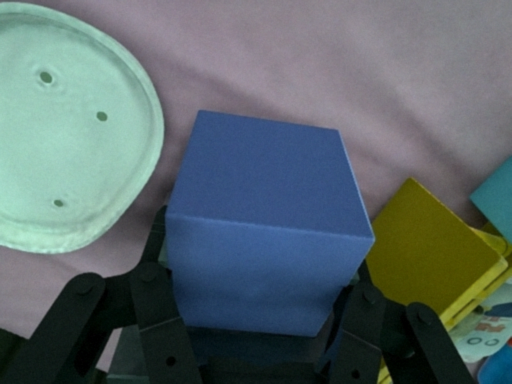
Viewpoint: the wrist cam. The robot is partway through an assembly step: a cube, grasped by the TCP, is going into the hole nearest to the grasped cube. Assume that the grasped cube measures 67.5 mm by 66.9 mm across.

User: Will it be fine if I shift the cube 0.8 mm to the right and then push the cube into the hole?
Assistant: No. That move goes the wrong way. Tilt the cube's back end 5° away from the viewer, pivoting on its leading end. Move the cube 0.8 mm to the left. Then guide it straight in.

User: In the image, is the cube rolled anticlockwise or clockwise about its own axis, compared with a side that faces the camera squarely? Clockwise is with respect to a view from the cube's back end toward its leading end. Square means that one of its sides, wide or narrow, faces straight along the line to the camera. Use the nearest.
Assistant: Anticlockwise
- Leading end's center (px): [247, 268]
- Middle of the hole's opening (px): [244, 274]
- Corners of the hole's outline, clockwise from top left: [190, 225], [297, 235], [316, 338], [168, 329]
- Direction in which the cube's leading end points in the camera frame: [-0.15, 0.74, 0.66]
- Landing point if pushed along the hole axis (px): [245, 275]
